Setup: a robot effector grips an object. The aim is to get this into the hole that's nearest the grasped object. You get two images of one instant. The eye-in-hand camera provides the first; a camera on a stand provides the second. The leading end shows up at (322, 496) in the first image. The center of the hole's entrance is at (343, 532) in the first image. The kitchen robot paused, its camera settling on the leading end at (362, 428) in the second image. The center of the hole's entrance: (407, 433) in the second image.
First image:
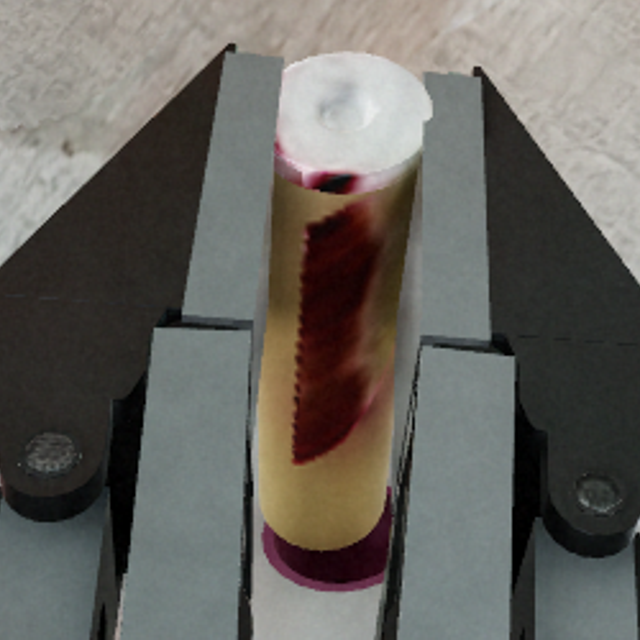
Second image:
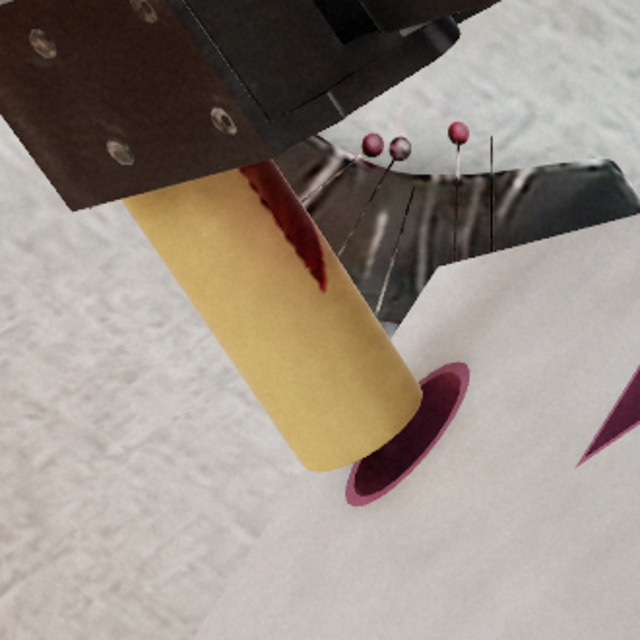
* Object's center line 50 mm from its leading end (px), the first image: (337, 250)
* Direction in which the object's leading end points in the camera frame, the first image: [-0.10, 0.66, 0.75]
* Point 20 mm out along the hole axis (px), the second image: (284, 332)
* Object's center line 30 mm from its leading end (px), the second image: (230, 230)
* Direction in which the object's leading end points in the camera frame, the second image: [0.51, 0.78, 0.37]
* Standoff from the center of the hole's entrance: 5.2 mm
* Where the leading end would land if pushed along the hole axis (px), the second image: (394, 453)
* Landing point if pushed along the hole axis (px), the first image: (324, 524)
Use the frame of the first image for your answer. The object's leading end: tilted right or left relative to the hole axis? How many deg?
Left, 4 degrees
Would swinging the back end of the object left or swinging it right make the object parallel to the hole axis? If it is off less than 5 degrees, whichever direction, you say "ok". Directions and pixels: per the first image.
ok
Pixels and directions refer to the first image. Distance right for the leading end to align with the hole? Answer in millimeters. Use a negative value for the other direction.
2.5
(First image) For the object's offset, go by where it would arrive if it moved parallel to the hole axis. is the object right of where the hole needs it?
no
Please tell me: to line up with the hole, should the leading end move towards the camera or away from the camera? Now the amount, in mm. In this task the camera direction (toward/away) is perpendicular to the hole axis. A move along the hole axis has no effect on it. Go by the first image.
Towards, 1.8 mm
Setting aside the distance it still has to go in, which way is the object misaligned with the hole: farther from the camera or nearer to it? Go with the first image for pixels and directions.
Farther
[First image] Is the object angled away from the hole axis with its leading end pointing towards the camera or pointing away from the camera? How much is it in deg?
Away, 16 degrees
